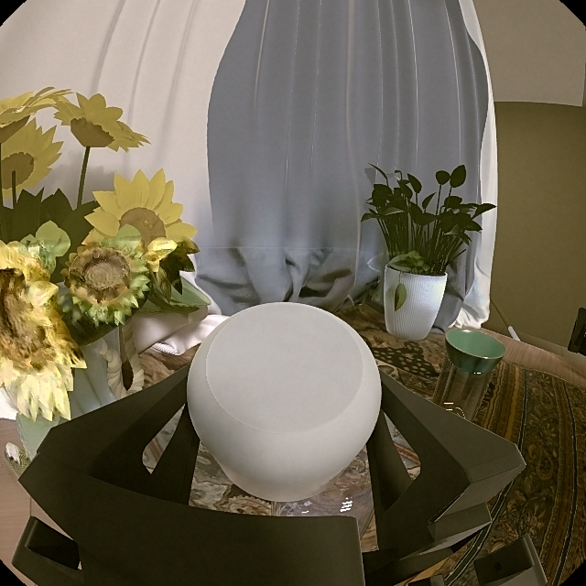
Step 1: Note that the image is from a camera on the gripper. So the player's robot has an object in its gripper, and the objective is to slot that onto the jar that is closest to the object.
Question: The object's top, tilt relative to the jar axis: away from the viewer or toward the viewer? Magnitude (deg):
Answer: Toward, 24.7°
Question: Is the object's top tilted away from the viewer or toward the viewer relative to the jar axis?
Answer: Toward
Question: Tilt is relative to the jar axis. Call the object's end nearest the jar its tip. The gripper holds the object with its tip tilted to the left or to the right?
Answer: The tip is tilted to the left.
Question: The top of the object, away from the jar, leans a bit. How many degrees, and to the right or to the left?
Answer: 3.0° to the right
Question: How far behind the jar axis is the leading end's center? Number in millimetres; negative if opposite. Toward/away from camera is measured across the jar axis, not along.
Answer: -7
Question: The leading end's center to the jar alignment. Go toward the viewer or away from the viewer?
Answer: Away
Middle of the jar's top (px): [334, 458]
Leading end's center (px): [283, 433]
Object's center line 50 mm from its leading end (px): [284, 385]
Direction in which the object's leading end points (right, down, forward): [-0.03, 0.75, 0.66]
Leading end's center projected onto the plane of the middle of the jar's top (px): [282, 461]
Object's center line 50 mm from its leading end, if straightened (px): [286, 346]
